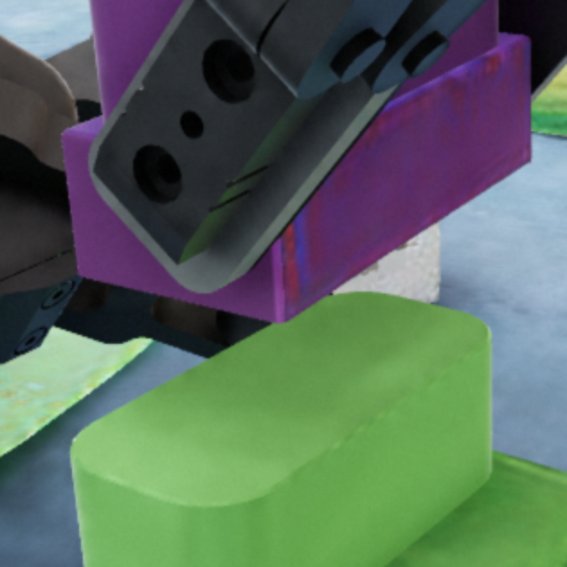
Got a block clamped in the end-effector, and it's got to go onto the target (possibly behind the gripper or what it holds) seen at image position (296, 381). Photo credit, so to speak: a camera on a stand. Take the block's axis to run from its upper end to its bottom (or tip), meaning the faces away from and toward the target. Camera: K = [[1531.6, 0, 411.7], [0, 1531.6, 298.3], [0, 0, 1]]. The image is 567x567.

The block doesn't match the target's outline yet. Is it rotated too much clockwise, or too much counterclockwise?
It's rotated too much counterclockwise.
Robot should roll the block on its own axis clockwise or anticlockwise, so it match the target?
clockwise
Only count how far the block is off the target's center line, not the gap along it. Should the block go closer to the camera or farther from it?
Closer
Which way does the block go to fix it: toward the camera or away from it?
Toward the camera, 20.5 mm.
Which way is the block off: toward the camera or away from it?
Away from the camera, 20.5 mm.
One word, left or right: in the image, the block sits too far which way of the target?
right
